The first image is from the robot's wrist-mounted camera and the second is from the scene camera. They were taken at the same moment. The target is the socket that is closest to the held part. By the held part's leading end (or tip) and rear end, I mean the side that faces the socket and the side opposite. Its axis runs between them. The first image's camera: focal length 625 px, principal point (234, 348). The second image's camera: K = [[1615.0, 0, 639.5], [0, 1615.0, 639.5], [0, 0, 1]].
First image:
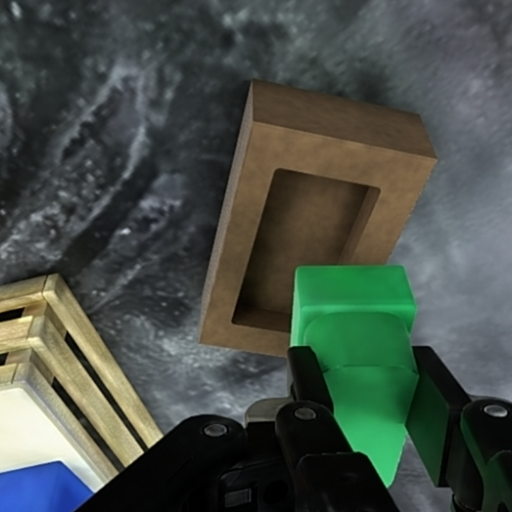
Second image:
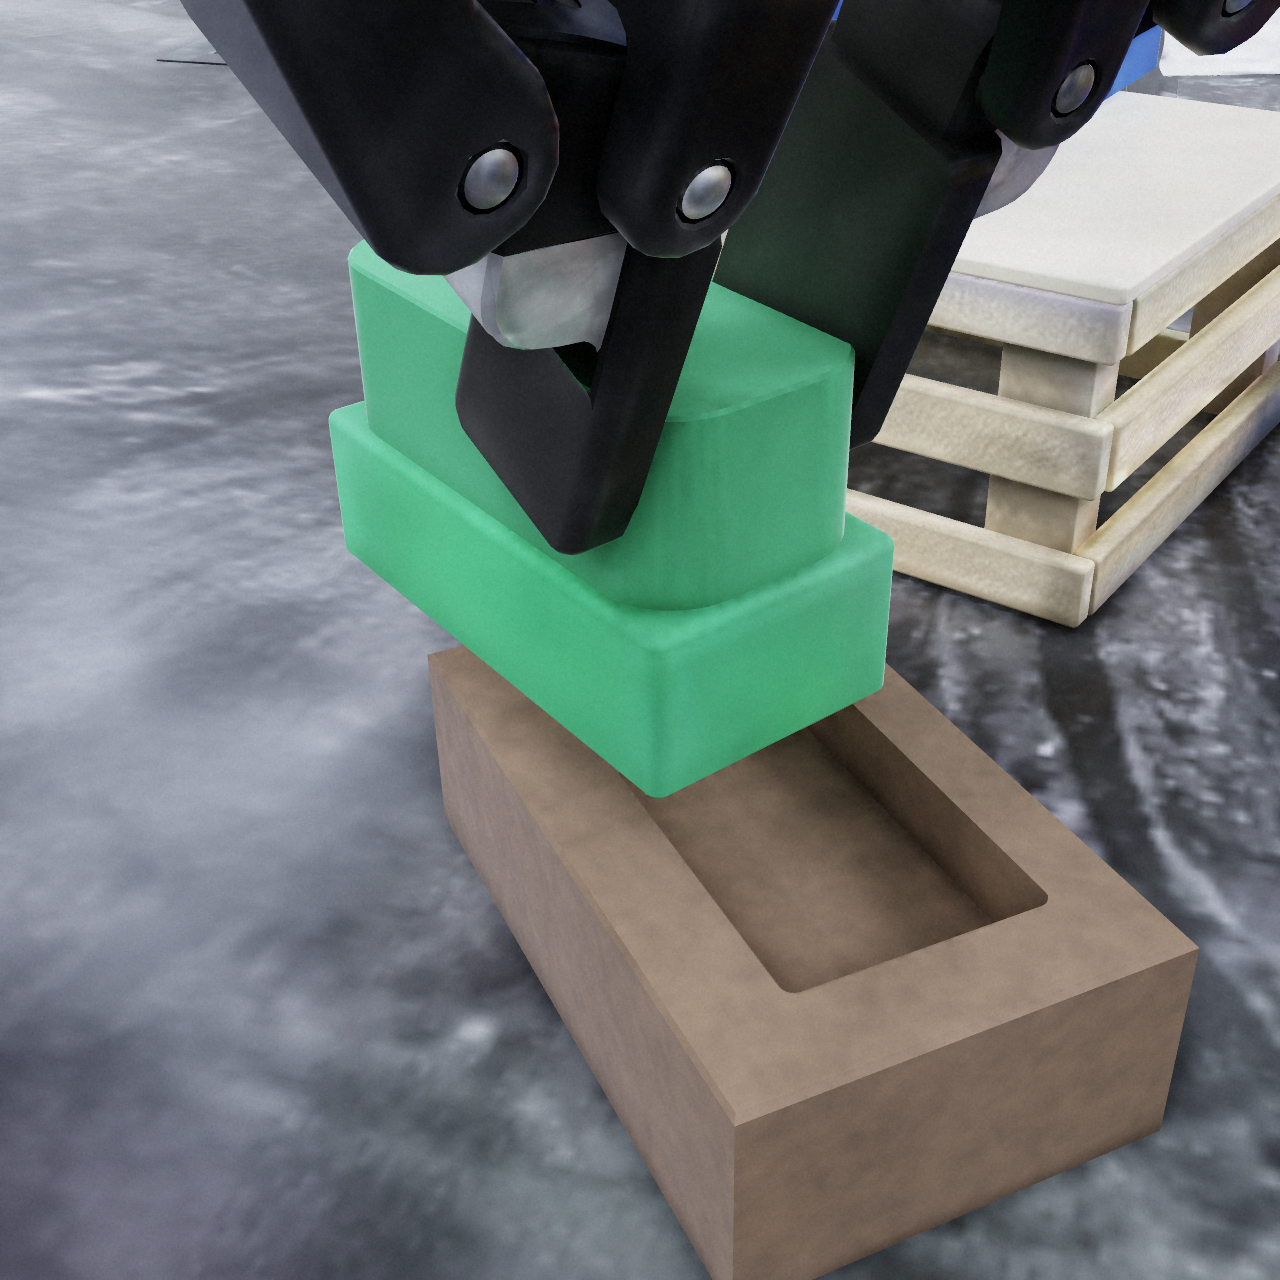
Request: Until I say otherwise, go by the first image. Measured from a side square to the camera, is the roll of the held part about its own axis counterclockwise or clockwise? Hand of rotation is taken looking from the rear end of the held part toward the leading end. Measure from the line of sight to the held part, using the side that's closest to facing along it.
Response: clockwise
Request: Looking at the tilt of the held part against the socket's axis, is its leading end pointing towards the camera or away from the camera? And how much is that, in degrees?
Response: away, 1 degree
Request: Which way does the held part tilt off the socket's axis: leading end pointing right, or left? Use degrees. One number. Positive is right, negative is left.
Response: -1
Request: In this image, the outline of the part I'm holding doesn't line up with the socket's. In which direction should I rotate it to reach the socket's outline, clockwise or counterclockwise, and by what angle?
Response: Clockwise, 13°.
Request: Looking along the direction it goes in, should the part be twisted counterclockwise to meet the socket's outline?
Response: No.
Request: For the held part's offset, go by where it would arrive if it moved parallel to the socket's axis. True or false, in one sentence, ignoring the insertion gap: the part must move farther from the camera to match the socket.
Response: False, it must not move farther from the camera.
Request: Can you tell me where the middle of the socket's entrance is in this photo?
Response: (298, 262)
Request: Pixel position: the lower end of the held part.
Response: (339, 343)
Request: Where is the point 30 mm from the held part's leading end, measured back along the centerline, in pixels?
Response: (351, 415)
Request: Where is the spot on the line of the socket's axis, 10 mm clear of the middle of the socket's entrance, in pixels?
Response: (300, 282)
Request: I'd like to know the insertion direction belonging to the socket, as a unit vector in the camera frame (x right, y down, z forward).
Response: [0.01, -0.73, 0.69]
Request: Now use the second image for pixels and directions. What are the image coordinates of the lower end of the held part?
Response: (595, 611)
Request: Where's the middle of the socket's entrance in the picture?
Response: (775, 778)
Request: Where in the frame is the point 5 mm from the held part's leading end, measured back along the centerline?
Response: (594, 574)
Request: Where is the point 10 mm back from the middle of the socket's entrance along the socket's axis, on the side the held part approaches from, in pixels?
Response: (777, 708)
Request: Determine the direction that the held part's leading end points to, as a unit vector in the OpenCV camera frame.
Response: [0.02, 0.83, 0.55]
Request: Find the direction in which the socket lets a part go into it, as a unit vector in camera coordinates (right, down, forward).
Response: [0.02, 0.85, 0.53]
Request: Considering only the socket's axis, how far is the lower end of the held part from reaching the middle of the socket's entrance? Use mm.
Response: 19.9 mm
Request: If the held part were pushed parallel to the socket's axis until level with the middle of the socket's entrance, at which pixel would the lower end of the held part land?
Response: (601, 752)
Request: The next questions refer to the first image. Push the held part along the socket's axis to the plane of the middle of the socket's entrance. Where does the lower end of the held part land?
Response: (333, 301)
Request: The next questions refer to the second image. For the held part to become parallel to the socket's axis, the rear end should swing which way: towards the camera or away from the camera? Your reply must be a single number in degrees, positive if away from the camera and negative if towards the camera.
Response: 1
